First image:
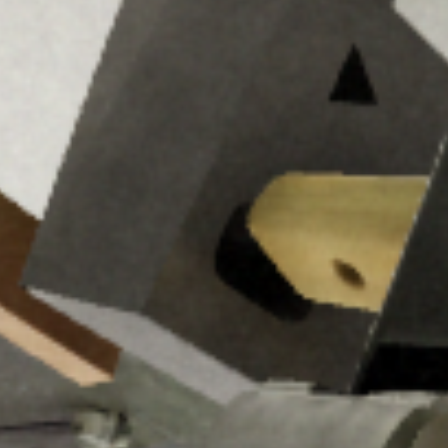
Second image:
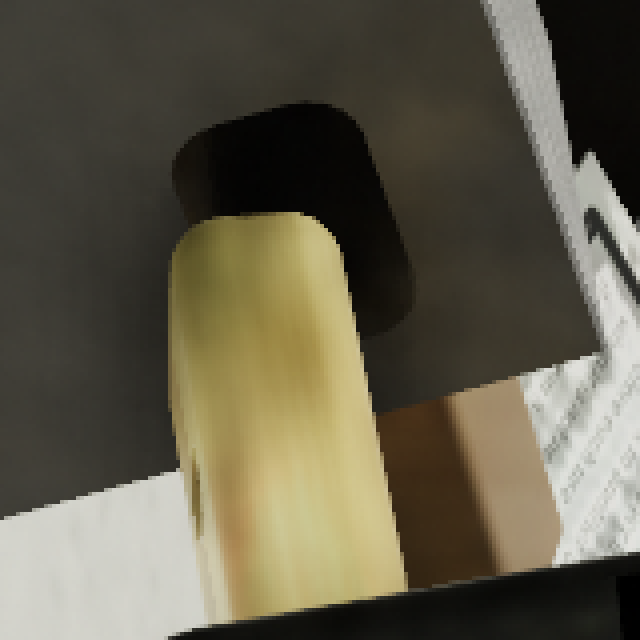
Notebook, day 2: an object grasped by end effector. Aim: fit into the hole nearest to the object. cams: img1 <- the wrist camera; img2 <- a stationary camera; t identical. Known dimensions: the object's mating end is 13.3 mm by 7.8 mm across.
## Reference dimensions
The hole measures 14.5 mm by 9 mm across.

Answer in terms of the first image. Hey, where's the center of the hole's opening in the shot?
(272, 264)
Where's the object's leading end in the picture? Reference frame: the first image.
(286, 235)
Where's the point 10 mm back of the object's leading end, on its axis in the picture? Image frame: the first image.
(350, 242)
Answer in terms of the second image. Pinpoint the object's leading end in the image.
(248, 294)
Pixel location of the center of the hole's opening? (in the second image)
(295, 232)
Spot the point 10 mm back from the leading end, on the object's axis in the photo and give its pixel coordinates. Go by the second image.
(275, 444)
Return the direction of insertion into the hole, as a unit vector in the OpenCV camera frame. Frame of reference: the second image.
[-0.06, -0.64, 0.77]
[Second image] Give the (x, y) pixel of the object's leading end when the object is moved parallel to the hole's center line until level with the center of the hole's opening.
(244, 268)
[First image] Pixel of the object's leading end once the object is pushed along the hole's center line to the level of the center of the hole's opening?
(274, 234)
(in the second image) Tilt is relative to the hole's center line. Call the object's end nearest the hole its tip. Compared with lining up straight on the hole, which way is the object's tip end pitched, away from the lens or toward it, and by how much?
Toward the lens, 3°
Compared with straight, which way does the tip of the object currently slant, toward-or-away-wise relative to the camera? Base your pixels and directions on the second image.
Toward the camera
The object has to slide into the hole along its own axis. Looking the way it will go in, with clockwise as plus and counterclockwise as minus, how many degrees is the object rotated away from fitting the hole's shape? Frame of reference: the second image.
+17°
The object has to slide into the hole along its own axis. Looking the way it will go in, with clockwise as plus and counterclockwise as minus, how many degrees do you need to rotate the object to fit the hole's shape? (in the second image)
-17°
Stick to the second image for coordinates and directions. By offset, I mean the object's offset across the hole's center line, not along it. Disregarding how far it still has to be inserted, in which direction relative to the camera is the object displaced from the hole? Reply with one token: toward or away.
away
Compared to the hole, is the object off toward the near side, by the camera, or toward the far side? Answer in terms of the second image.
Toward the far side, 2 mm.
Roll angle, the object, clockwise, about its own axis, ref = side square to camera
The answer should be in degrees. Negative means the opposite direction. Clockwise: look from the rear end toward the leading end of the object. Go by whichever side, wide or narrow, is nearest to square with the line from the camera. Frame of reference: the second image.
8
